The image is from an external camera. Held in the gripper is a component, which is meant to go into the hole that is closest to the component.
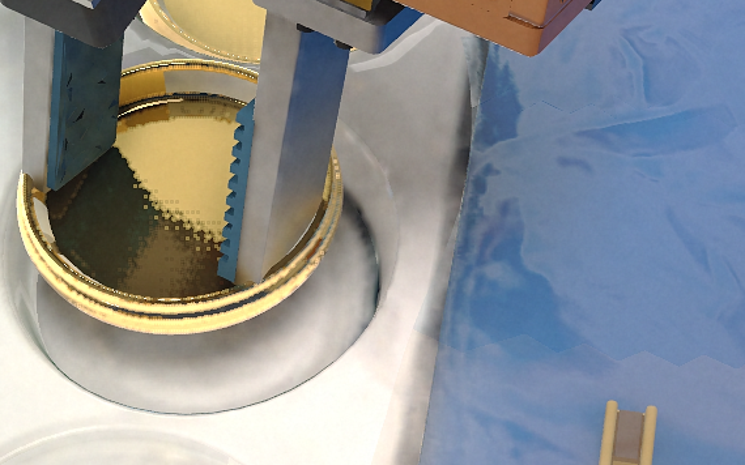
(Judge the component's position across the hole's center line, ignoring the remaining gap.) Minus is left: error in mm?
-2.5 mm

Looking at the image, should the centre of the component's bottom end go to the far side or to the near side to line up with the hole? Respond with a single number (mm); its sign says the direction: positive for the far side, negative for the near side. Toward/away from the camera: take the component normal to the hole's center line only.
-4.9

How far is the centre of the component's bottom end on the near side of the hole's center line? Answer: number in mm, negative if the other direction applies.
-4.9
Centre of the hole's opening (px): [198, 235]
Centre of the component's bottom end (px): [182, 207]
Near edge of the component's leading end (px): [200, 336]
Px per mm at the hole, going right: 4.8
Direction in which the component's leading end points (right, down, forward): [0.00, 0.60, 0.80]
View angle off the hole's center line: 36°

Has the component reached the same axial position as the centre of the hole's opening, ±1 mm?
No
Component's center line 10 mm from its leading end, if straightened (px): [178, 179]
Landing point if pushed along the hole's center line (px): [184, 218]
